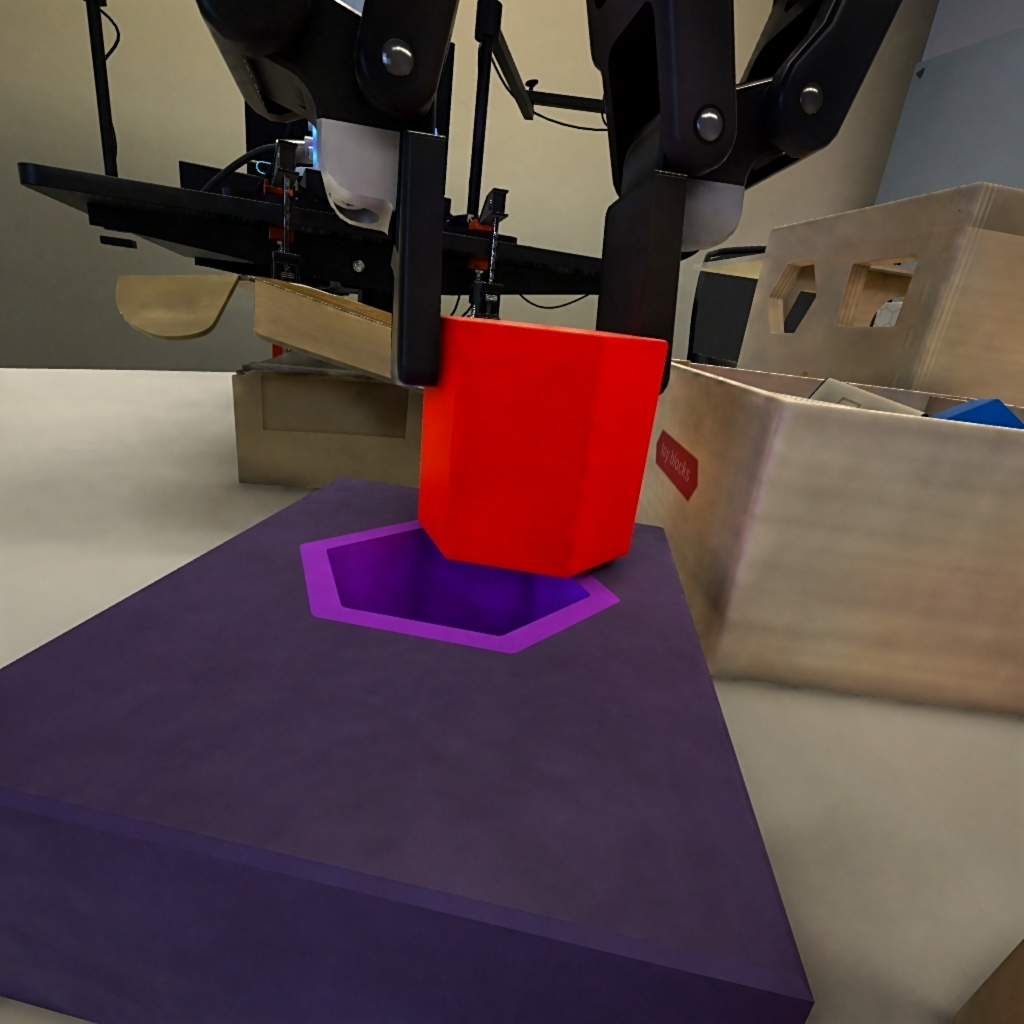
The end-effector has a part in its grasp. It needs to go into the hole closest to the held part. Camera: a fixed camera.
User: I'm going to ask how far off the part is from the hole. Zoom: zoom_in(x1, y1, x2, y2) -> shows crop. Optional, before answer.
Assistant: zoom_in(310, 270, 840, 800)
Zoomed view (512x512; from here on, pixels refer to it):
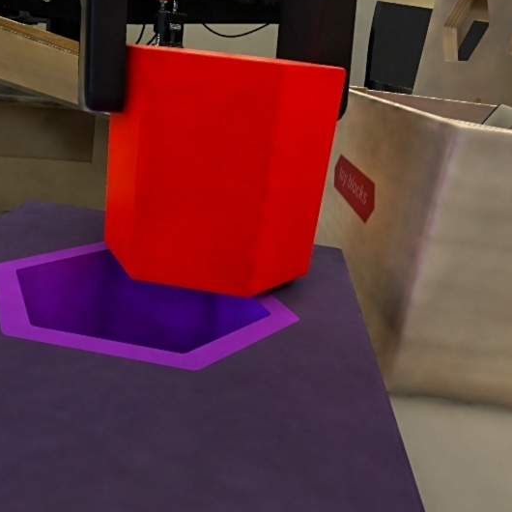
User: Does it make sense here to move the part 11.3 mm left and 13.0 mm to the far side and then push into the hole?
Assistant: No. That move goes the wrong way. Move the part 11.3 mm left and 13.0 mm to the near side. Then push it straight in.
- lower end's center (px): [203, 259]
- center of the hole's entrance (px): [140, 291]
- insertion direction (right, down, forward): [-0.12, 0.94, 0.33]
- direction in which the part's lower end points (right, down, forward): [-0.10, 0.93, 0.34]
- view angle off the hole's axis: 64°
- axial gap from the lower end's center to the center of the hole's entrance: 2.4 mm
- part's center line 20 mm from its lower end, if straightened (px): [216, 162]
